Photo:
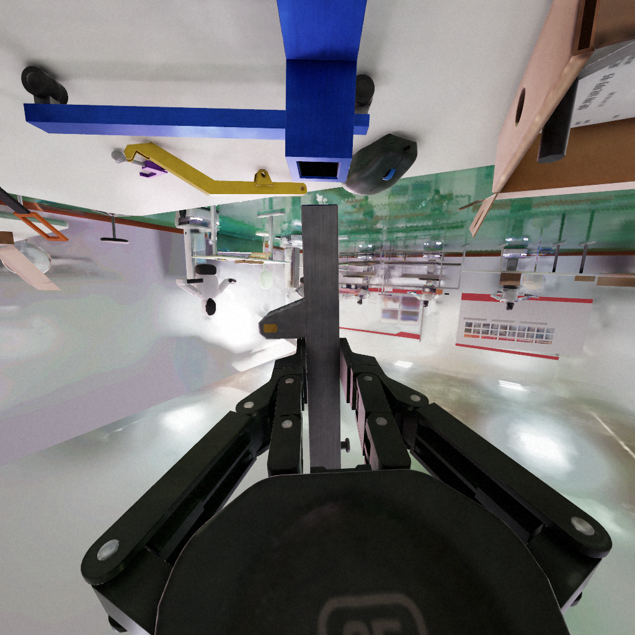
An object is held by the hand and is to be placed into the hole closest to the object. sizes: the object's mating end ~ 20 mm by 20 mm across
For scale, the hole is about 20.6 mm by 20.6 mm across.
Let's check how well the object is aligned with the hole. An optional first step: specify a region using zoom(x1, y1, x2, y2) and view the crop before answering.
zoom(200, 130, 450, 380)
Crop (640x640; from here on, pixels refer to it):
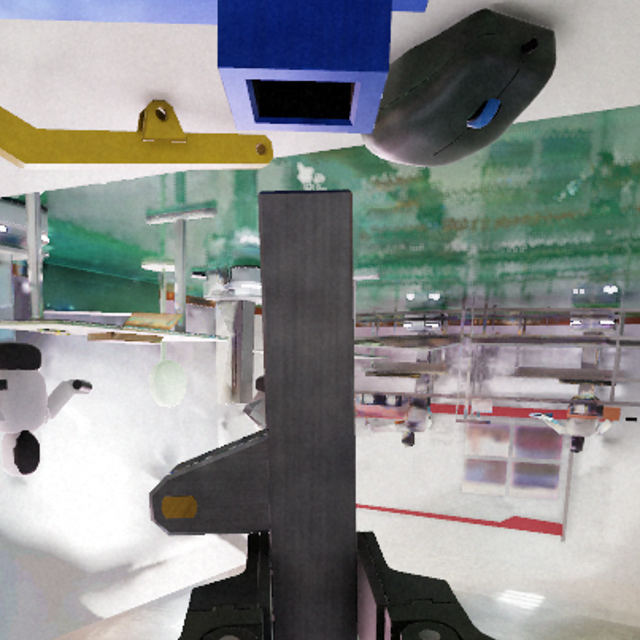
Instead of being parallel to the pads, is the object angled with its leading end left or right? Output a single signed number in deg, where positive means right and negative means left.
0
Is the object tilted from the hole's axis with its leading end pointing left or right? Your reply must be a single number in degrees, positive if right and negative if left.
-3
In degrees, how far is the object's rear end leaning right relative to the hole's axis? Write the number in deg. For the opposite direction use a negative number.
+3
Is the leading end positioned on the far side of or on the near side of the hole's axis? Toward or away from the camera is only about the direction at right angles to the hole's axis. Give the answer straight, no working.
far side
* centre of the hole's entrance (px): (303, 104)
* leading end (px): (303, 201)
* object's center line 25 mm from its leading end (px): (306, 315)
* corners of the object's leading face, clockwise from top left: (257, 190), (352, 188), (343, 211), (259, 212)
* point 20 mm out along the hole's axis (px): (300, 204)
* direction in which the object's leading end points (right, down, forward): [-0.03, -0.98, -0.17]
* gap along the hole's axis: 17.6 mm
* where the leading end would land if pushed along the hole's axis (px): (305, 117)
